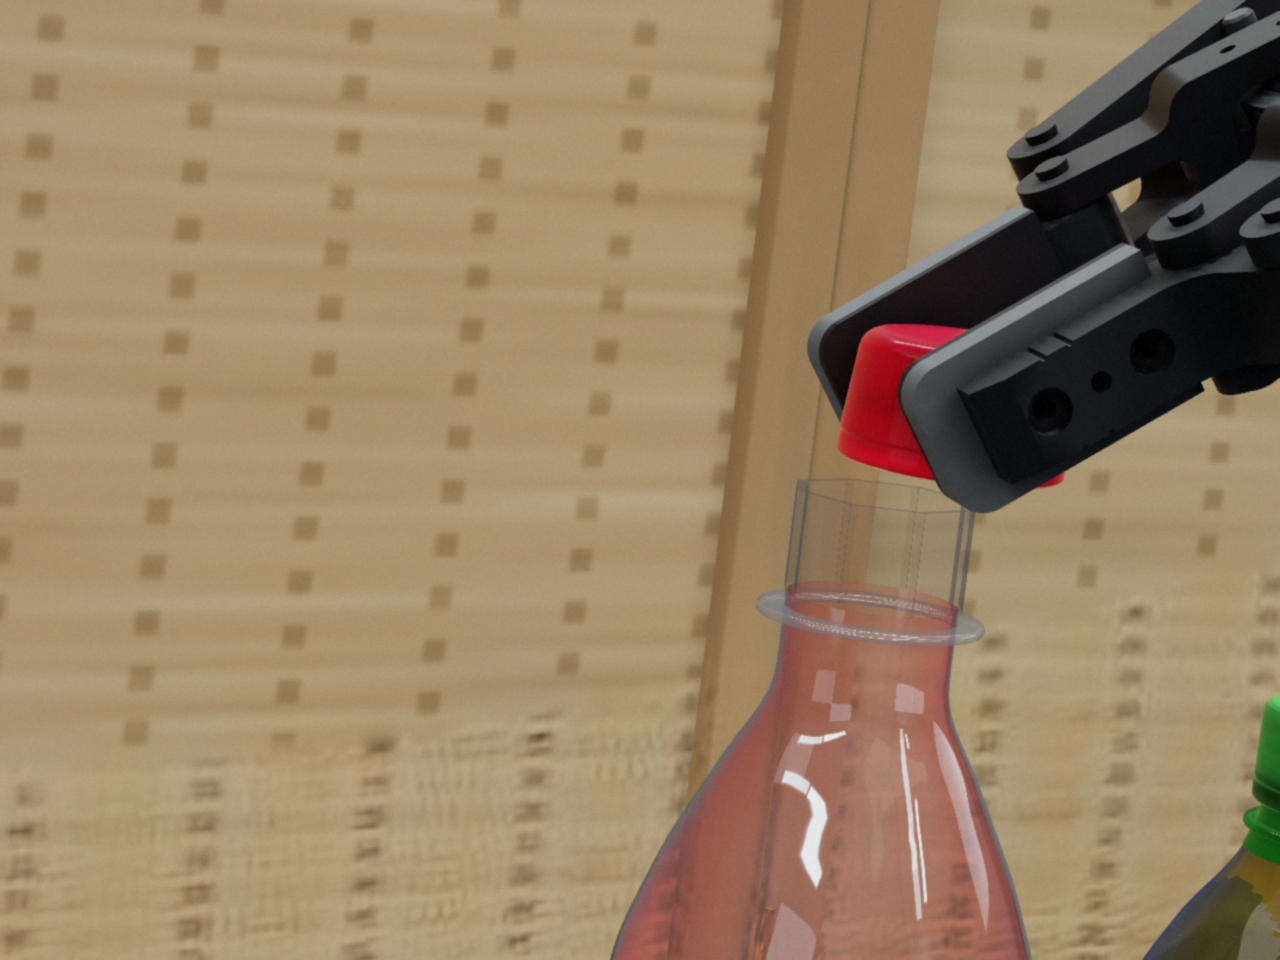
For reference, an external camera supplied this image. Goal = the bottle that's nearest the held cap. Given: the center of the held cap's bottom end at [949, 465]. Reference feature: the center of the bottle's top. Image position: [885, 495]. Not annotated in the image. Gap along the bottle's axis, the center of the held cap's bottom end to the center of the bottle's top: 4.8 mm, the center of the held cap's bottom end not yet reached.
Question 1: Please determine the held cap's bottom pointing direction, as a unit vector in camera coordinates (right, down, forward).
[-0.13, 0.98, 0.16]

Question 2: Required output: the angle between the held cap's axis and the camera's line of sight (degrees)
81°

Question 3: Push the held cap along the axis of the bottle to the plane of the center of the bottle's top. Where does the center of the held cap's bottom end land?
[945, 499]

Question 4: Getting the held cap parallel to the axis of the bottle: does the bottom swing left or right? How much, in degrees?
right, 1°

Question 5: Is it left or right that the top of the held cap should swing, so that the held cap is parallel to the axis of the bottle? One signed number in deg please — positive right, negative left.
-1

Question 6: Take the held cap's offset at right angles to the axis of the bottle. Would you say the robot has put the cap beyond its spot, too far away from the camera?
Yes

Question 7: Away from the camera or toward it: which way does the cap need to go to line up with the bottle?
toward

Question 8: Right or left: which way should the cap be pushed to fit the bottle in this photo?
It should be pushed to the left.
